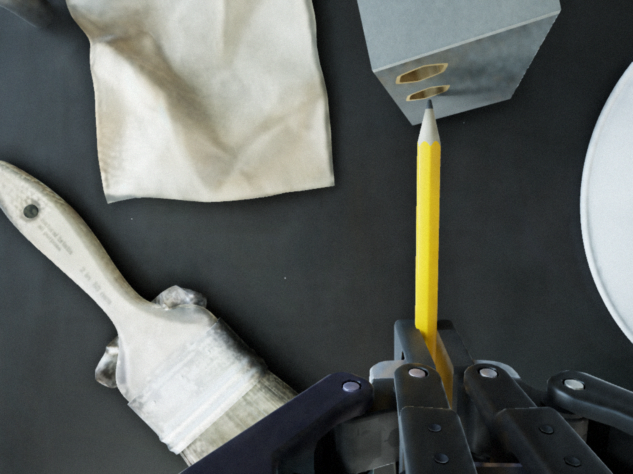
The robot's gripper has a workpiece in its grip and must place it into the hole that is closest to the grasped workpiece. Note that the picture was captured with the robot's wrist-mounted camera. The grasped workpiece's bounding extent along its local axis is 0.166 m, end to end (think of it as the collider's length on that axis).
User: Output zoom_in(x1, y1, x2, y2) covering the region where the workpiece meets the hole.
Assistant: zoom_in(350, 60, 490, 200)
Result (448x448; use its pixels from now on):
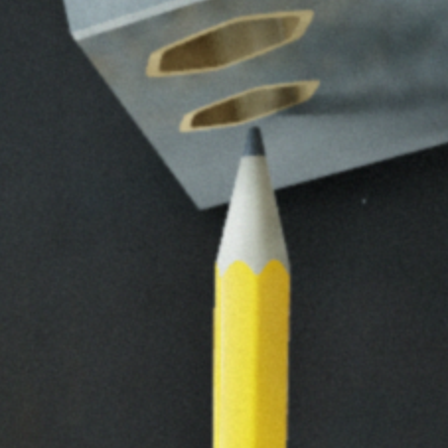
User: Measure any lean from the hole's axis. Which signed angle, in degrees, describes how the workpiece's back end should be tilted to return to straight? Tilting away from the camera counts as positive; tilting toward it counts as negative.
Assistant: -3.0°
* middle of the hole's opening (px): [248, 106]
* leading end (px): [254, 126]
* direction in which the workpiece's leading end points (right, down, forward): [-0.02, -0.99, -0.15]
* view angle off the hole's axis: 78.1 degrees
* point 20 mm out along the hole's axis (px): [288, 300]
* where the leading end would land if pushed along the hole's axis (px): [250, 106]
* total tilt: 13.0 degrees
